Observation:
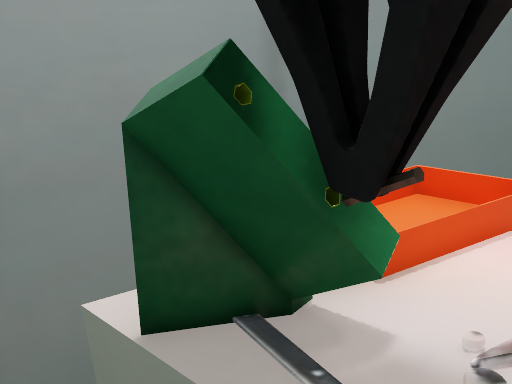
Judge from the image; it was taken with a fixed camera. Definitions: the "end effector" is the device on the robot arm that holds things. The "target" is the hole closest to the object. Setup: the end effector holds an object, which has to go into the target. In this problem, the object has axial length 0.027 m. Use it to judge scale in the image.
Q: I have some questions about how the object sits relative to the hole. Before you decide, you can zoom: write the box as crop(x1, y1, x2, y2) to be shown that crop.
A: crop(270, 100, 430, 260)
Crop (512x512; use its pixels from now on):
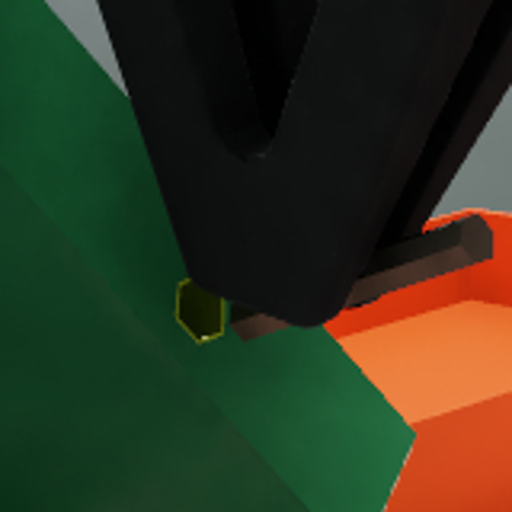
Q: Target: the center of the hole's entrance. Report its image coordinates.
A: (201, 308)
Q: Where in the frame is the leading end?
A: (245, 319)
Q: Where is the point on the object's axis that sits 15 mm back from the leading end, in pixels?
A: (369, 277)
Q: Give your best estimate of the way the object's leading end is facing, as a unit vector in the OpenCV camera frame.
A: [-0.62, 0.25, 0.74]
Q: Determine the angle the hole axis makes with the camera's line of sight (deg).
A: 49°
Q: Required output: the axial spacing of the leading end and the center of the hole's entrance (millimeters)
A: 4.7 mm
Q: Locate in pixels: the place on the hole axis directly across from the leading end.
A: (238, 295)
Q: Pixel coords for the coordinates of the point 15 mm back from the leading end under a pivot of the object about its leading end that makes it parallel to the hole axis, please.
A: (372, 275)
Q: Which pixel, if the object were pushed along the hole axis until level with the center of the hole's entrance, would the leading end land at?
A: (208, 332)
